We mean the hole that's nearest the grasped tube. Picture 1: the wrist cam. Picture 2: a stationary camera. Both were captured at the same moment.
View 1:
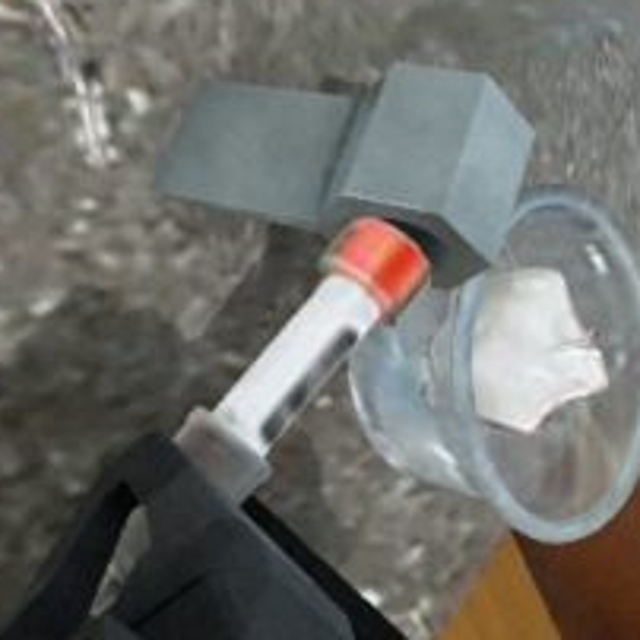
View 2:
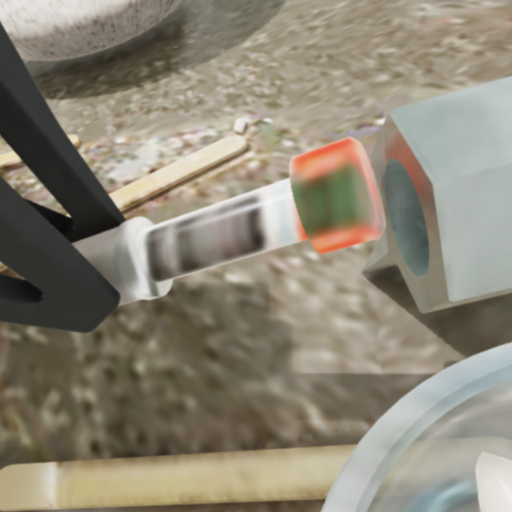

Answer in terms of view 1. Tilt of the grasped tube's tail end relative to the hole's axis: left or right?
Left
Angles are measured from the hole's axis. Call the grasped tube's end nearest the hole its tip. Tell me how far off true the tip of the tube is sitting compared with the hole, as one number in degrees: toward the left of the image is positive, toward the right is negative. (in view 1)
-19°
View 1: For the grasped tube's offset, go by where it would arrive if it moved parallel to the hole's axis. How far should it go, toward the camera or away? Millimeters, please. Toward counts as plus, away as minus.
-8 mm
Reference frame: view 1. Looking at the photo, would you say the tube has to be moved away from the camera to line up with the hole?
Yes
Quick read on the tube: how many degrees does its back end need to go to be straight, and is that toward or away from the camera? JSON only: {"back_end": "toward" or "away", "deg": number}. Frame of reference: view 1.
{"back_end": "toward", "deg": 3}
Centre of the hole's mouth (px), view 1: [399, 245]
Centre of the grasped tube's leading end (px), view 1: [394, 246]
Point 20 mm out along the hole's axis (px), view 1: [370, 329]
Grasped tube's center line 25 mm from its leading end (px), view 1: [317, 339]
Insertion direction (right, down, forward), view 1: [0.35, -0.87, 0.34]
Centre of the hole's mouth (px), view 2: [405, 218]
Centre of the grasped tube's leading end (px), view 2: [372, 185]
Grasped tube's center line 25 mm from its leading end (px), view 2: [252, 223]
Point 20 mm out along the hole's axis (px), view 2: [300, 245]
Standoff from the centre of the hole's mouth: 4 mm
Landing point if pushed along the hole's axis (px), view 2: [394, 179]
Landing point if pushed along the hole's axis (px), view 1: [400, 229]
